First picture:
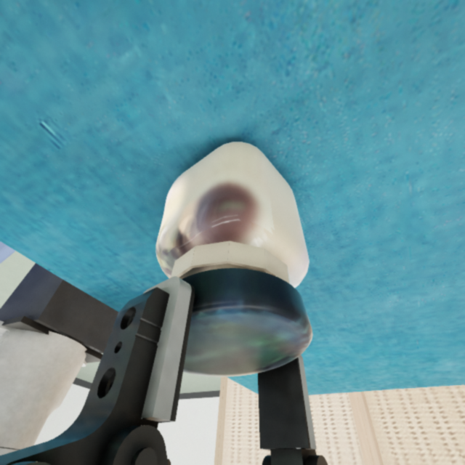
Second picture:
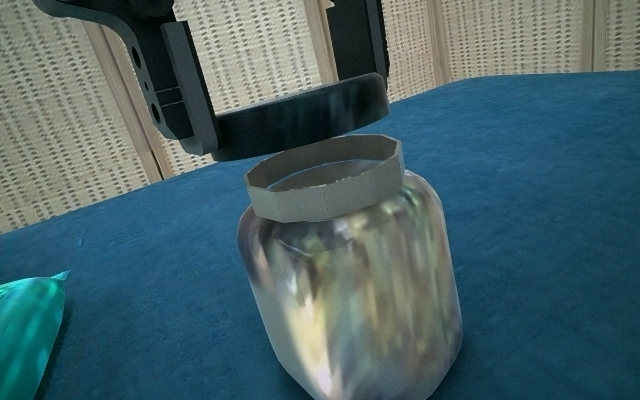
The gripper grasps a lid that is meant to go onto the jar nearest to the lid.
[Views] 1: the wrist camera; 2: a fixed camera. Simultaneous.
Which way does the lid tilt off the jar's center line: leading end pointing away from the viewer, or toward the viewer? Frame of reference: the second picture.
Toward
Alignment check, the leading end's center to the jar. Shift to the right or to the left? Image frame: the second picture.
Right
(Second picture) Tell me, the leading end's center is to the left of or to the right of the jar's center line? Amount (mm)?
Left, 5.3 mm
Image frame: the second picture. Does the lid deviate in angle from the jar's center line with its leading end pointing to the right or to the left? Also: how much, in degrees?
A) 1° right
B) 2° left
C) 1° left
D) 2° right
D
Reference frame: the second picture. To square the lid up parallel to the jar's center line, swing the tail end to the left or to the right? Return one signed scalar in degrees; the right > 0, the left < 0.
2
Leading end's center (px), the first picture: (227, 316)
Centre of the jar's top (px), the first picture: (229, 300)
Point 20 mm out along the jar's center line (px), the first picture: (226, 342)
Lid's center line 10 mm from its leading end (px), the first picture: (227, 339)
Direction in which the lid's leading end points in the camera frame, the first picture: [-0.03, -0.68, 0.74]
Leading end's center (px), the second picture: (300, 133)
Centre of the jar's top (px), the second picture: (320, 158)
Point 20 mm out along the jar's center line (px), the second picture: (308, 106)
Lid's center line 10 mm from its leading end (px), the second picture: (293, 107)
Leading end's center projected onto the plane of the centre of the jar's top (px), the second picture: (307, 161)
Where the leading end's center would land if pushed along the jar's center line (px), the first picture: (229, 295)
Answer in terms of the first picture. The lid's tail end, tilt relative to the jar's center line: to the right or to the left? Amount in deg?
Right, 5°
